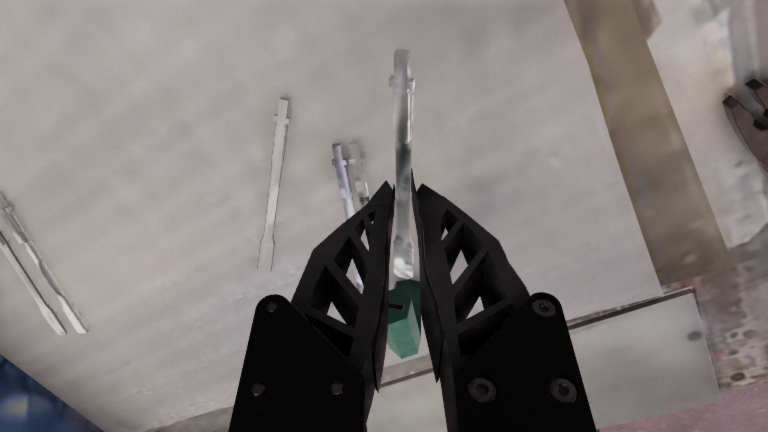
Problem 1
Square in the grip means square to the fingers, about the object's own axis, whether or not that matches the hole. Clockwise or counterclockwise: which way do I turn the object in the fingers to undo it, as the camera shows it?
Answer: counterclockwise
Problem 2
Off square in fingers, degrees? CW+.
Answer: +19°
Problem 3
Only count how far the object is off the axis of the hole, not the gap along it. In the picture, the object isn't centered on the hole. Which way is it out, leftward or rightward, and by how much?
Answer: Rightward, 7.4 mm
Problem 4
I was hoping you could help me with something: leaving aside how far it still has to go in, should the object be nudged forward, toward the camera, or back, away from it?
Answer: forward
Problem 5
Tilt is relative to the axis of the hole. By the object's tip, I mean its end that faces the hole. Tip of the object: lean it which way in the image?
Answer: Right
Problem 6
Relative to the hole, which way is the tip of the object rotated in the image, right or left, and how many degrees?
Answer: Left, 10 degrees
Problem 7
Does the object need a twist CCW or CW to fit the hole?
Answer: It needs a 5° twist CCW.
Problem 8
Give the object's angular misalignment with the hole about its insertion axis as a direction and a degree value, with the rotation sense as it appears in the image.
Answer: clockwise 5 deg
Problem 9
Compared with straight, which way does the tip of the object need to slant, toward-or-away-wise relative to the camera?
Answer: Away from the camera
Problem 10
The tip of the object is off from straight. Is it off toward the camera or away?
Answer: toward
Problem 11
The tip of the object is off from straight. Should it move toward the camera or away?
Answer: away
